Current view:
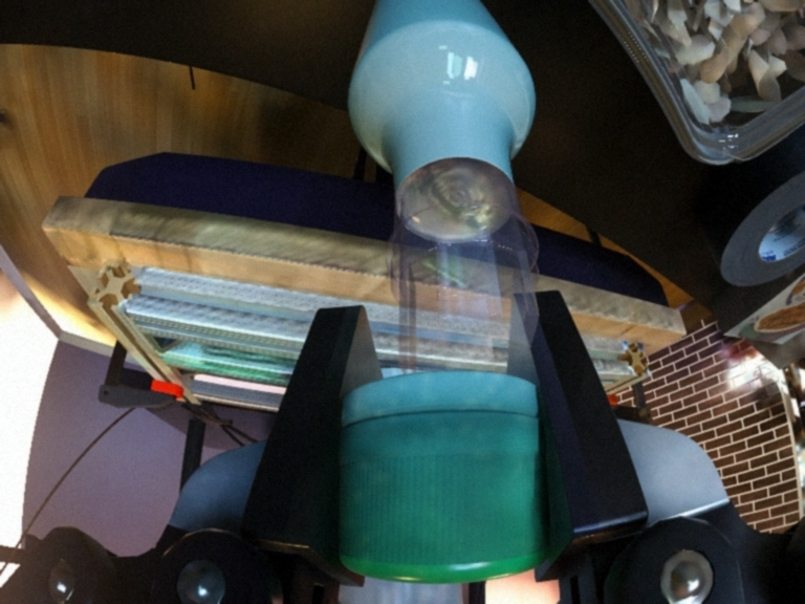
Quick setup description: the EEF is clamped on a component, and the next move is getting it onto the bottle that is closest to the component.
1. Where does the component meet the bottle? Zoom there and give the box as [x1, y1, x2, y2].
[240, 214, 630, 604]
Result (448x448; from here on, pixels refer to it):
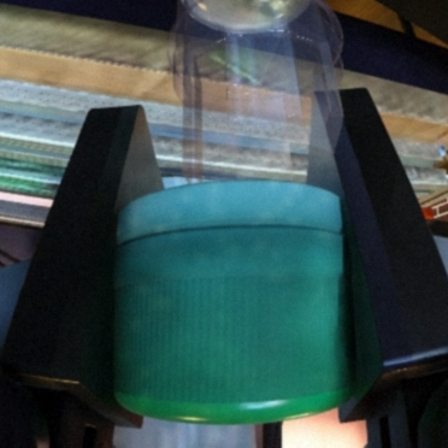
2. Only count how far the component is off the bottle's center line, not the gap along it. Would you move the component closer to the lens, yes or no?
No
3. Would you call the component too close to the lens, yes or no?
Yes
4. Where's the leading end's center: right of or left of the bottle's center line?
left
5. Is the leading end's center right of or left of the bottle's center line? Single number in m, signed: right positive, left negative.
-0.0043
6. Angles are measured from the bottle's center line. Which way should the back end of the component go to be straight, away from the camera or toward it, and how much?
Away from the camera, 3 degrees.
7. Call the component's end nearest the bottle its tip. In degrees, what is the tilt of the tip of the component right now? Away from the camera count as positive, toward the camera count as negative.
+3°
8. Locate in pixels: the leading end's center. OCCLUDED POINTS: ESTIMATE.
[232, 222]
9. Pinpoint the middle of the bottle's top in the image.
[267, 179]
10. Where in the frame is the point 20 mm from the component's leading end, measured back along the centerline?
[235, 401]
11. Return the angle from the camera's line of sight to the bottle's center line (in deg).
71°
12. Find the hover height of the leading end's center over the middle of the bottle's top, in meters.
0.0055 m
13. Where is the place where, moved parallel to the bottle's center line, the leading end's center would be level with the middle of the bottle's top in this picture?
[231, 176]
